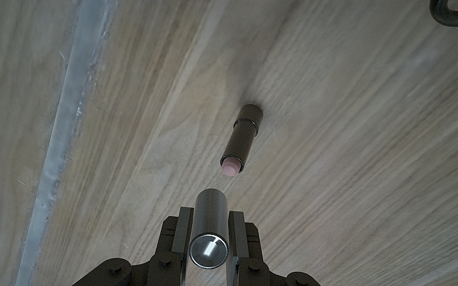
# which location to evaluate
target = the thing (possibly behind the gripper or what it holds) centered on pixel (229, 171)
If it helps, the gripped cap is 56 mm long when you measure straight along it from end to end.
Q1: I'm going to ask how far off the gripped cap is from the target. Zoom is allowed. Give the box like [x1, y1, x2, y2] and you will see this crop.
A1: [160, 150, 280, 270]
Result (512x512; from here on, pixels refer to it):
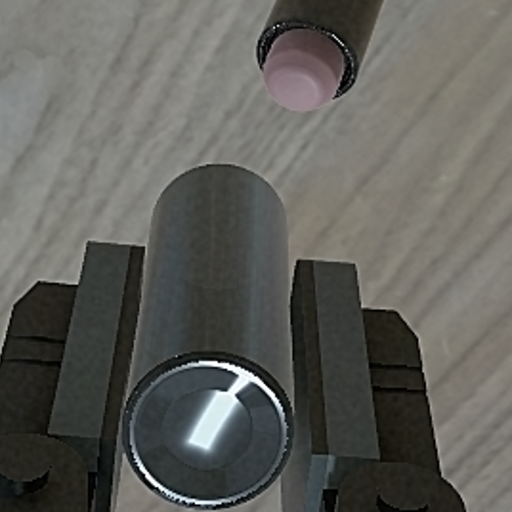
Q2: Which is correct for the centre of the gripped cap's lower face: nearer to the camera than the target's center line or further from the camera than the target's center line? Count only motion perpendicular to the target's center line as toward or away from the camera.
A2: Further
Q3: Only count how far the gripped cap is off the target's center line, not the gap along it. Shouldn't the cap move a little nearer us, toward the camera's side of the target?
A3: Yes
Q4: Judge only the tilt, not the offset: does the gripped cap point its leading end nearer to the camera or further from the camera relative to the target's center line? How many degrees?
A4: 28° further
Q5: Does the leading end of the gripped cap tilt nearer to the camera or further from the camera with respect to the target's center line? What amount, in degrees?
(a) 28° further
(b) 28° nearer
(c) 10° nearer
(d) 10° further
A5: a
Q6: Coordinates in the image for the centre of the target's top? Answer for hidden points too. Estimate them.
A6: (294, 91)
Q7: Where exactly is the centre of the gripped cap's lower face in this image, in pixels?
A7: (219, 228)
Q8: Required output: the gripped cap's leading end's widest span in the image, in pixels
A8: 137
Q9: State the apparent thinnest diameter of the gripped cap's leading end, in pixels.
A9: 127
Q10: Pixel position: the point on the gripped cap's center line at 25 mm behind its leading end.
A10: (215, 306)
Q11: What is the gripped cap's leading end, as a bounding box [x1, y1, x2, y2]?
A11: [150, 163, 287, 291]
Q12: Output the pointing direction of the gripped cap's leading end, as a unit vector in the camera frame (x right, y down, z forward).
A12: [-0.02, -0.23, 0.97]
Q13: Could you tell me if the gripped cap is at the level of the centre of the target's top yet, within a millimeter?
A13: No
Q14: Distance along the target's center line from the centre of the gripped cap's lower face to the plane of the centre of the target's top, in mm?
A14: 27.9 mm
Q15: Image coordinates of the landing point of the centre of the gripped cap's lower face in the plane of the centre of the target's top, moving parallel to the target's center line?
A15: (272, 96)
